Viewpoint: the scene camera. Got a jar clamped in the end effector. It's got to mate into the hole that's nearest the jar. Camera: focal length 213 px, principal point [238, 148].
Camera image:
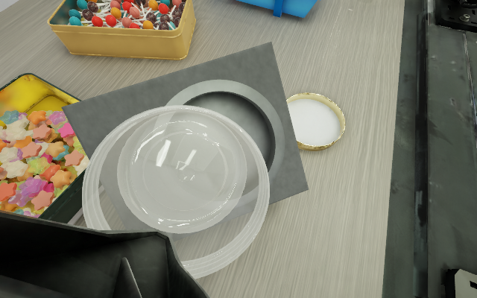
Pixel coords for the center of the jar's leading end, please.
[186, 171]
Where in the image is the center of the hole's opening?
[221, 149]
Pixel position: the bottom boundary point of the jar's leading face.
[189, 223]
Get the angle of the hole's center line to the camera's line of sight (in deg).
13 degrees
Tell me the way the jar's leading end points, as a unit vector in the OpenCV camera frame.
[-0.22, -0.14, 0.97]
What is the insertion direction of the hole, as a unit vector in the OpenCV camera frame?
[-0.17, -0.21, 0.96]
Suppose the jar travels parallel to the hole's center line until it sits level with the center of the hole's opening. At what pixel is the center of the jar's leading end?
[187, 167]
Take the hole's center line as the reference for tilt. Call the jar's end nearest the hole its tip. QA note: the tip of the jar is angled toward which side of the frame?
Left
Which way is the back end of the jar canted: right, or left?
It's canted right.
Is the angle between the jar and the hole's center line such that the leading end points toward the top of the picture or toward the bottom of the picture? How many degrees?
Down, 4 degrees
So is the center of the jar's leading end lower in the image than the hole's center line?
Yes
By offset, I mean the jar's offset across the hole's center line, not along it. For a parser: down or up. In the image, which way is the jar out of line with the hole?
down
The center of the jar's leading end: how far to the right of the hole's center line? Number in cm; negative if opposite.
-2.5
